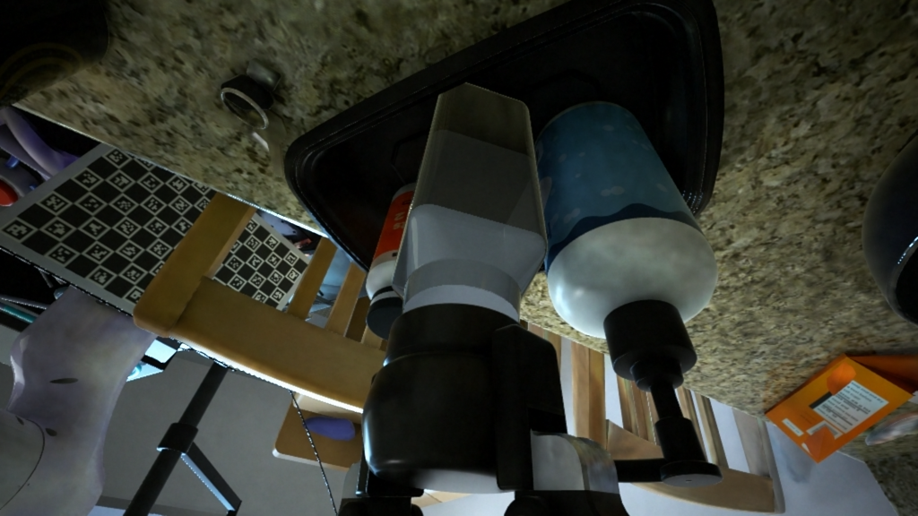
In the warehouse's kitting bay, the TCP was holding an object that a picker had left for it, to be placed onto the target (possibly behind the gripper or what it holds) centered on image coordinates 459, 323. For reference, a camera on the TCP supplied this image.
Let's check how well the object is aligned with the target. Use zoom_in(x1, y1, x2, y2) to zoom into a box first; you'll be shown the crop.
zoom_in(340, 166, 690, 516)
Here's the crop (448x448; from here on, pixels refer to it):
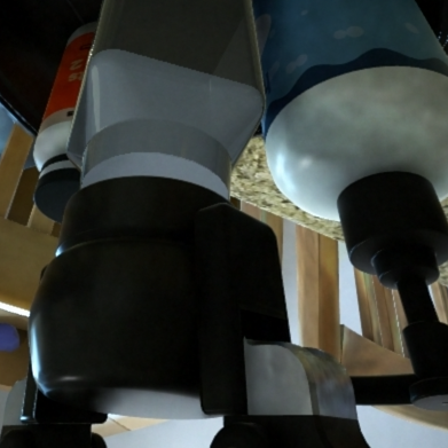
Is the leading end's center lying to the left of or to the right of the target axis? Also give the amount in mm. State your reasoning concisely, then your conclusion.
Leading end at (153, 221), target at (153, 201)
Gap along the axis ≈ 6.4 mm
Pushed straight on, it lands at (155, 201)
Its miss has a component of 1.5 px to the right
Scale that way ≈ 3.6 px/mm
Offset = 1.5 / 3.6 = 0.4 mm
Answer: 0.4 mm right
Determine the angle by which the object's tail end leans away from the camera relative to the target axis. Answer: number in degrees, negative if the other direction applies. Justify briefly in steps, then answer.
Leading end at (153, 221)
30 mm back along its center line: (142, 341)
If it were straight, that would be at (143, 339)
The difference has a component of 3.0 px further from the camera
At about 1.48 px/mm, that's 3.0 / 1.48 = 2.0 mm
Its tail end leans asin(2.0 / 30) = 4° that way, so its leading end points nearer to the camera
Answer: 4
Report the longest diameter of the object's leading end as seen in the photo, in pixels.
178
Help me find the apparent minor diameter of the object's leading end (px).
83
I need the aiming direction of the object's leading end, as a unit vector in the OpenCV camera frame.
[0.08, -0.77, 0.63]
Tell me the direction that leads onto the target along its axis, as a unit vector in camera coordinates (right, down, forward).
[0.08, -0.73, 0.68]
